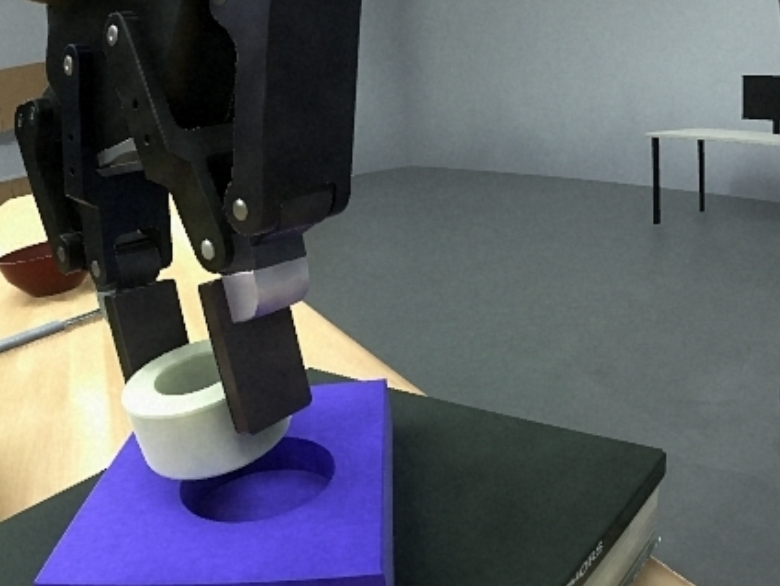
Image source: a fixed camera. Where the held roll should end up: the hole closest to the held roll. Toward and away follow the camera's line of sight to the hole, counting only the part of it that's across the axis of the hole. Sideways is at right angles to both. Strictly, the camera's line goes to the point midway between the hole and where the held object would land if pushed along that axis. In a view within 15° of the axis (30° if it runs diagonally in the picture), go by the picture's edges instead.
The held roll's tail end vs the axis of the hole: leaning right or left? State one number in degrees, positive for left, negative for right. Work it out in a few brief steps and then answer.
Leading end at [217, 433]
20 mm back along its center line: [195, 370]
If it were straight, that would be at [202, 367]
The difference has a component of 7.2 px left
At about 3.66 px/mm, that's 7.2 / 3.66 = 2.0 mm
Its tail end leans asin(2.0 / 20) = 6° that way, so its leading end points right
Answer: 6
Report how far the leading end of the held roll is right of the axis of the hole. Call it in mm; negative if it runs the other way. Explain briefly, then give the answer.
Leading end at [217, 433], hole at [256, 475]
Gap along the axis ≈ 13.8 mm
Pushed straight in, it lands at [228, 476]
Its miss has a component of 27.0 px left
Scale that way ≈ 3.44 px/mm
Offset = 27.0 / 3.44 = 7.8 mm
Answer: -7.8
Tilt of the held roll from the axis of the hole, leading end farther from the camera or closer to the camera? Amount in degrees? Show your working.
If it were straight, the held roll would be seen about 65° from end-on
It's seen about 62° from end-on
Its tail end leans 65 - 62 = 3° closer to the camera, so its leading end points farther from the camera
Answer: 3 deg farther
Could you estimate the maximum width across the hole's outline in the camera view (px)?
159
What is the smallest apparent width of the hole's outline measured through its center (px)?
81
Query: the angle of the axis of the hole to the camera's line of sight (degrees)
61
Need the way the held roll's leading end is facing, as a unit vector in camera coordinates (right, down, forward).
[0.13, 0.91, 0.40]
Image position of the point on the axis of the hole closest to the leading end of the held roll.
[246, 432]
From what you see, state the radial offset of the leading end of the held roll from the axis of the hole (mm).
8.6
